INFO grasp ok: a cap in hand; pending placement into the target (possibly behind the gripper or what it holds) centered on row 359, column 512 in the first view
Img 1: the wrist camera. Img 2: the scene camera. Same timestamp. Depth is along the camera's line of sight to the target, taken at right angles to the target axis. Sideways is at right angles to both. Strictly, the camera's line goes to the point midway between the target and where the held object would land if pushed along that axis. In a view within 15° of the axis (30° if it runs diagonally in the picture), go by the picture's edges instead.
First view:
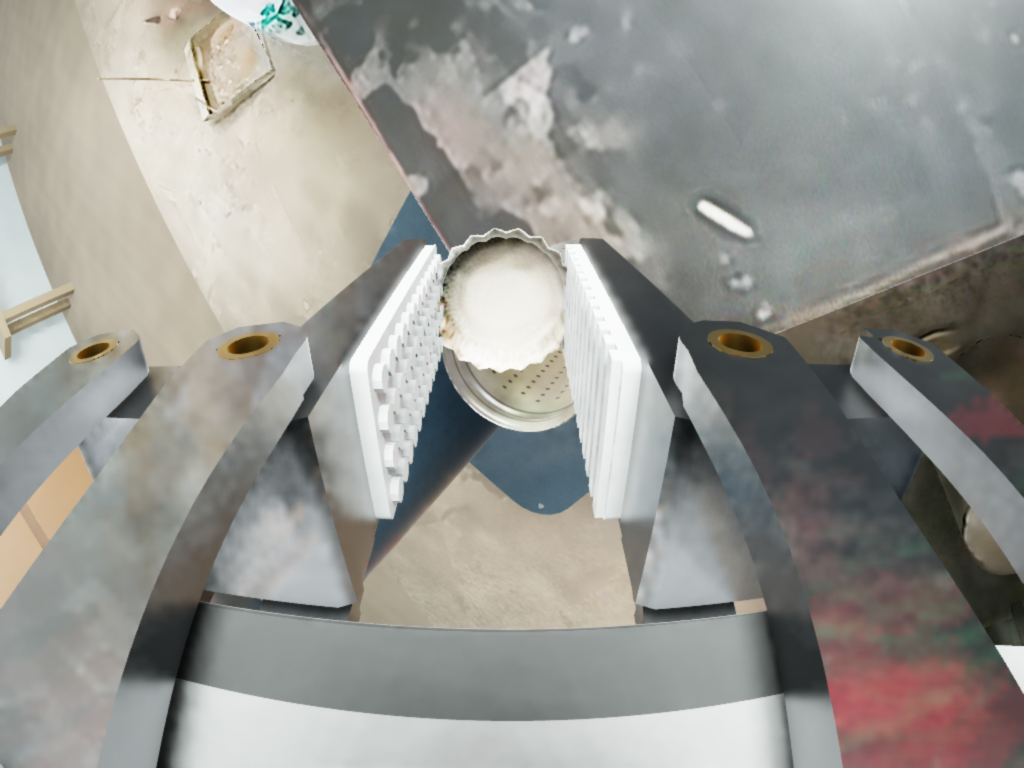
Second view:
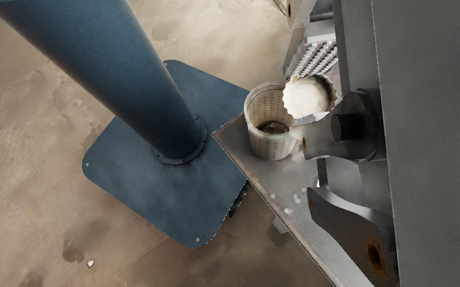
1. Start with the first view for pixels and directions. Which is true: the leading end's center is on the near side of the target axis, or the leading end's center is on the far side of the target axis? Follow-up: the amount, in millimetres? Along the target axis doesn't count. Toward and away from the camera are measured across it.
near side, 13.3 mm
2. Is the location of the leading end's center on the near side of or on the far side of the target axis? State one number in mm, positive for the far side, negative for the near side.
-13.3
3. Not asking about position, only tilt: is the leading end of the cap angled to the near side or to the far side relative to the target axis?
far side
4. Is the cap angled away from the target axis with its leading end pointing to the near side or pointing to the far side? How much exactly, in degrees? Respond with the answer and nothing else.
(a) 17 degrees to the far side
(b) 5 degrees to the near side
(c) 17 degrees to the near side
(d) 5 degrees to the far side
a
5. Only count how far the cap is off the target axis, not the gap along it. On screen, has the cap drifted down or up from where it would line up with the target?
Up
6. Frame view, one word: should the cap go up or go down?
down
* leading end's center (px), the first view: (503, 294)
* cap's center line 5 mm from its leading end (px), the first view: (502, 302)
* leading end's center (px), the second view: (307, 98)
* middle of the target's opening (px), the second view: (274, 106)
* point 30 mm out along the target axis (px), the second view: (277, 76)
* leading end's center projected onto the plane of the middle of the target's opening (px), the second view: (305, 105)
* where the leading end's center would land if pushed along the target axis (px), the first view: (518, 284)
